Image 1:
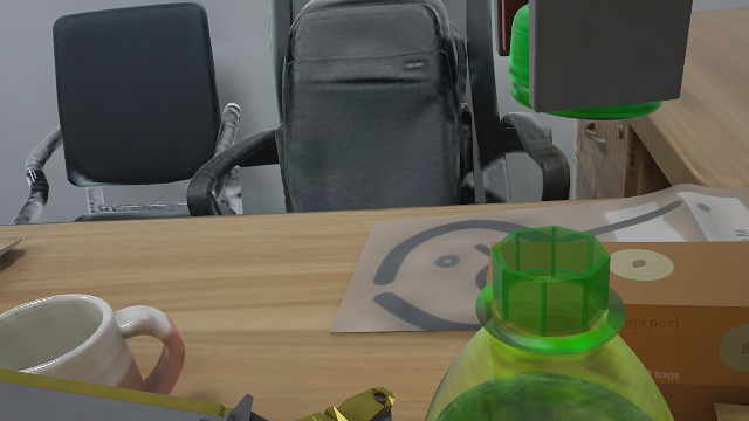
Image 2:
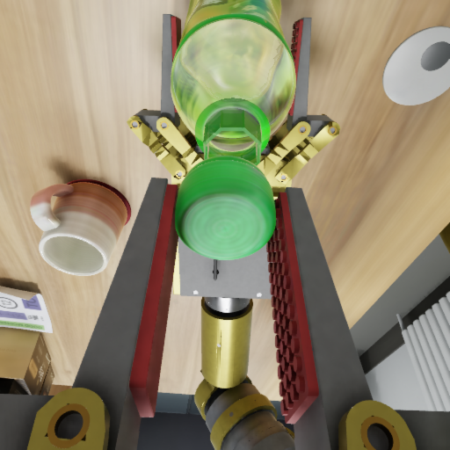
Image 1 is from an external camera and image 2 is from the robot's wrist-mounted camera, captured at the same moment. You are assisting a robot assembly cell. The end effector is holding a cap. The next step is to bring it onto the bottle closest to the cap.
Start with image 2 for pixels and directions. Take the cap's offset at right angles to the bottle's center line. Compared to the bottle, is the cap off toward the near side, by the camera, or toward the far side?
Toward the near side, 7.2 mm.
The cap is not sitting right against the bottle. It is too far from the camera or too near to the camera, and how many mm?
Too near to the camera, by 7.2 mm.
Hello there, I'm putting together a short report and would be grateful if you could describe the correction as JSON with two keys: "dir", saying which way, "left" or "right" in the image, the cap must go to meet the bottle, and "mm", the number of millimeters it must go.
{"dir": "right", "mm": 2.2}
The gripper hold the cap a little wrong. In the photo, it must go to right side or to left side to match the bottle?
Right side
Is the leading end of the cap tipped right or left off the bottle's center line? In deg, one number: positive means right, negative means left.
-1
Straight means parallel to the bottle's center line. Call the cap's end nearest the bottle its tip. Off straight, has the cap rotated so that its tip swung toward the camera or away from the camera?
Away from the camera
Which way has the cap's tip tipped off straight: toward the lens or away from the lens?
Away from the lens, by 6°.
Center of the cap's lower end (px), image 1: [584, 97]
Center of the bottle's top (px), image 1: [549, 252]
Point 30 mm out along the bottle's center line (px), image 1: [550, 117]
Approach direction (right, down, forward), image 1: [0.11, 0.89, 0.44]
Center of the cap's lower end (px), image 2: [225, 193]
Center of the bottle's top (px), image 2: [232, 153]
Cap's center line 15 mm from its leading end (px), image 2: [225, 224]
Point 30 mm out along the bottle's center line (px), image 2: [231, 204]
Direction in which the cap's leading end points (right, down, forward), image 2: [0.01, -0.66, 0.75]
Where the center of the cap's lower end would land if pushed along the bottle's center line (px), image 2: [227, 137]
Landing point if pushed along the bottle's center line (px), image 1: [579, 243]
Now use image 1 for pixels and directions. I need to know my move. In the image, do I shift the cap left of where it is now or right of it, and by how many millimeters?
Left of it, 6.2 mm
